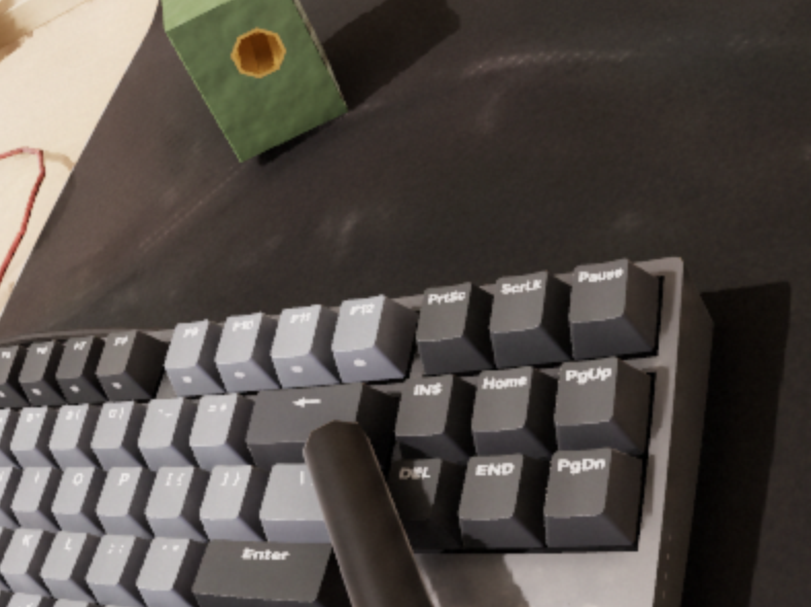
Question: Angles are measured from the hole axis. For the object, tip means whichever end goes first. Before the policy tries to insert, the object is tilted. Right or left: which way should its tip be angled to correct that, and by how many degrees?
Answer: Right, 3 degrees
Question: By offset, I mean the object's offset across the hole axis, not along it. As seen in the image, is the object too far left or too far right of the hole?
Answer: Too far left
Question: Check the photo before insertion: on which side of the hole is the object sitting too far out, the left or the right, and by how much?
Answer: The left, 7.3 mm
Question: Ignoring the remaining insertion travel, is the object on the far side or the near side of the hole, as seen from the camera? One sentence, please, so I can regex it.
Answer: It is on the far side.
